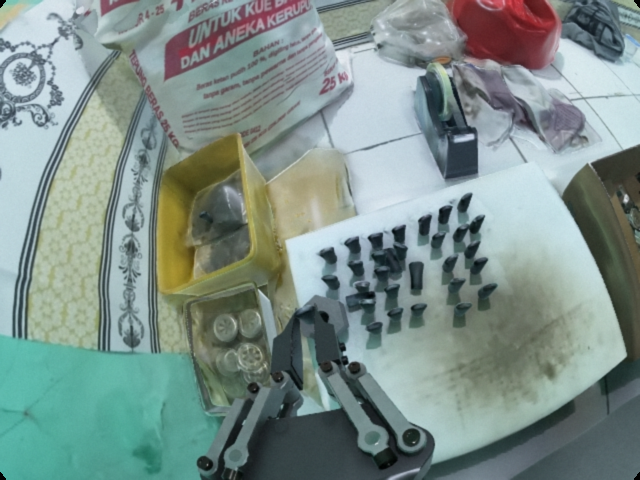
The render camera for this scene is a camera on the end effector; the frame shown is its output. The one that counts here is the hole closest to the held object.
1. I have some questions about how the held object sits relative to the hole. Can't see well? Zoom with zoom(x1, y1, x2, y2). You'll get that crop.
zoom(270, 270, 370, 370)
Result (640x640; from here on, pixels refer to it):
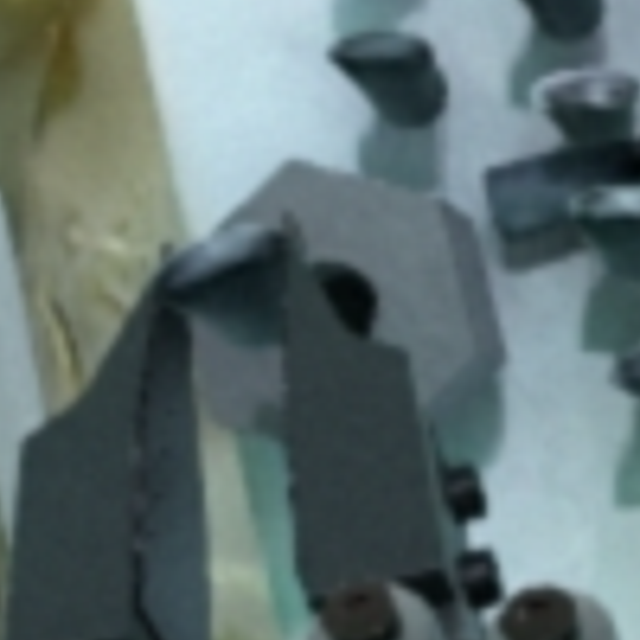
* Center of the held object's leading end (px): [258, 303]
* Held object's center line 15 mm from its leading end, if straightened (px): [218, 292]
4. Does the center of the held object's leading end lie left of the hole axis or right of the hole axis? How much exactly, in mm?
1.6 mm left
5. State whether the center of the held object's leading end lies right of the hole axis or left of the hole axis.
Left
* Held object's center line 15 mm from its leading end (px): [230, 278]
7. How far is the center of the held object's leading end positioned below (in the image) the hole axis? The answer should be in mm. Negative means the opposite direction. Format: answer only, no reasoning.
+0.8
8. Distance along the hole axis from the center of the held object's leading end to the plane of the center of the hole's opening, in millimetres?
Can't tell exactly when looking along the axis: probably 9 to 31 mm. A look from the side would help.
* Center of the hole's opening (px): [323, 311]
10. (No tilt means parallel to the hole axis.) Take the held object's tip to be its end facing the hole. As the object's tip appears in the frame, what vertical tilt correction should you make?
Tip tilted up
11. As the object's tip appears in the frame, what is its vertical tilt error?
Tip tilted down
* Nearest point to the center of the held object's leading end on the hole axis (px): [272, 296]
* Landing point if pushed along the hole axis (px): [311, 317]
